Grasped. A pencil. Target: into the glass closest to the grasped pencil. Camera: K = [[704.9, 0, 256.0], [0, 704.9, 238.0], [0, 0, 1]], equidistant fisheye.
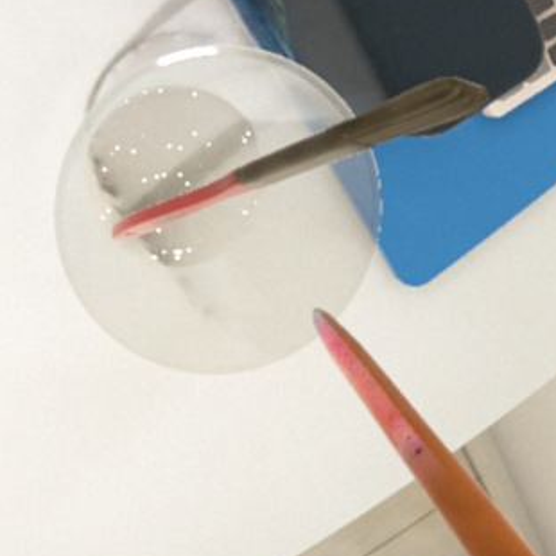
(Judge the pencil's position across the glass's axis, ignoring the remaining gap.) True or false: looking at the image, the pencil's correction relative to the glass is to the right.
False

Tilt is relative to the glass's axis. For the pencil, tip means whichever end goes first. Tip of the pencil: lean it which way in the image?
Left

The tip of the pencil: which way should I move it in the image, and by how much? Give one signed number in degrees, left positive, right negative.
4°

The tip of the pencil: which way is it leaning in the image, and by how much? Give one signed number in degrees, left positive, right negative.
-4°

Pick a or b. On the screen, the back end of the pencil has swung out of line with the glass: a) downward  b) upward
a

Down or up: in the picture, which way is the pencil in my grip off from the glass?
down

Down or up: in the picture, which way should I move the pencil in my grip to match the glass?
up
